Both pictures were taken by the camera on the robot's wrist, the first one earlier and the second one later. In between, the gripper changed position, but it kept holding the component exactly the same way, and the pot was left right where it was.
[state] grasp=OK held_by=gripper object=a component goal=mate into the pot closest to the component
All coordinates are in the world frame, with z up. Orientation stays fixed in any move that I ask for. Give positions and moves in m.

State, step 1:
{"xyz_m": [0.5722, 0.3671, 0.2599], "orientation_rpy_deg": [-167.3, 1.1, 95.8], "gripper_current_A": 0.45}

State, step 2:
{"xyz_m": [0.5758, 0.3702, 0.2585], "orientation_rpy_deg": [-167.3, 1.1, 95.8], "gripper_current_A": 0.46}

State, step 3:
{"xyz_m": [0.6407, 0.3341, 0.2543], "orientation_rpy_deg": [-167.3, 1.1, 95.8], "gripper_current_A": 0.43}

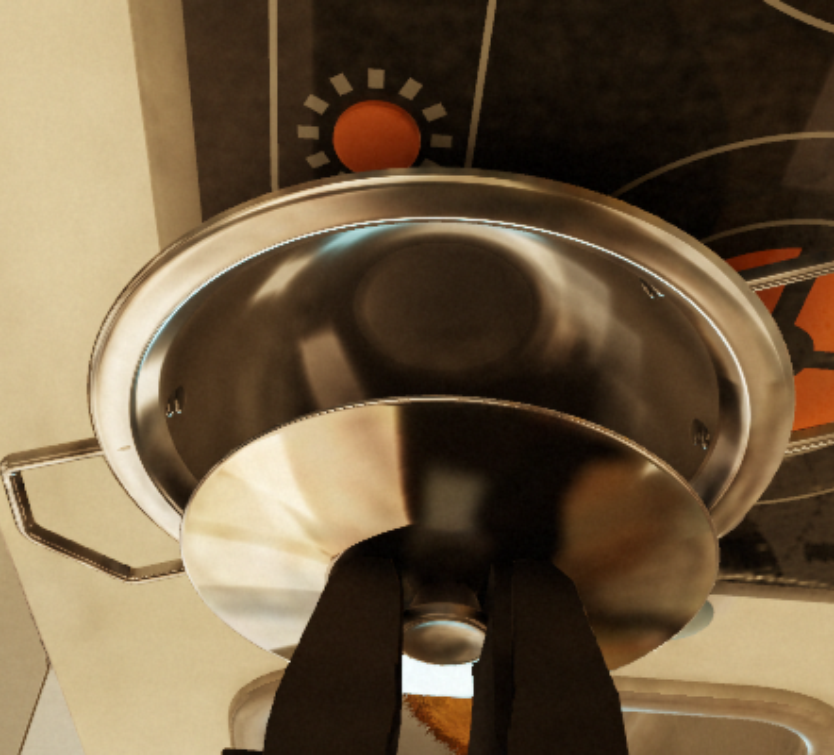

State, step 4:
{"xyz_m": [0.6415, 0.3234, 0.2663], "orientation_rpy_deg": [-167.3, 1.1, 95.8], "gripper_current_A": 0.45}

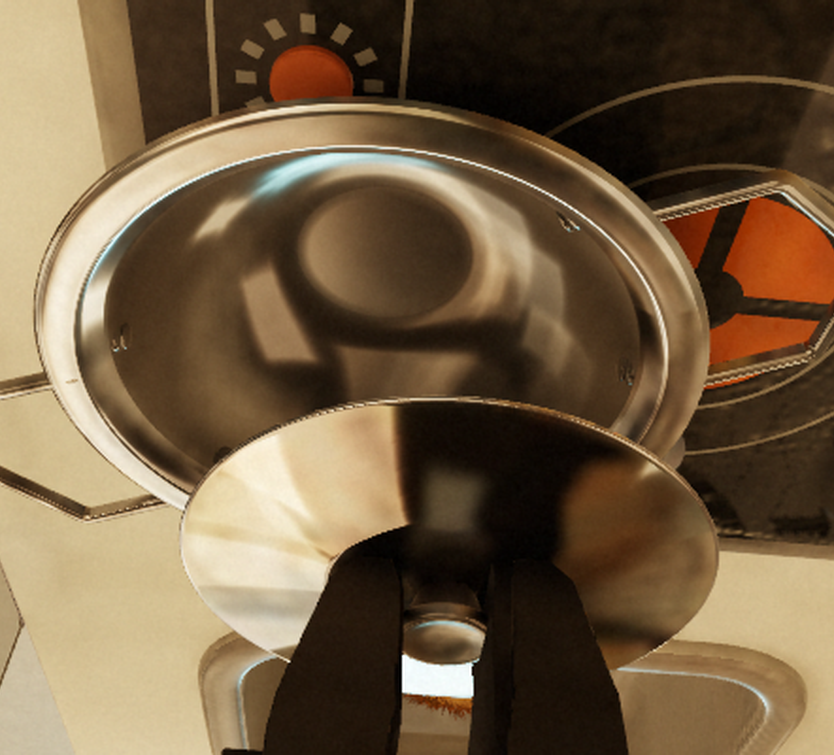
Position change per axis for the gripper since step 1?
[0.0693, -0.0437, 0.0064]
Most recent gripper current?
0.45 A
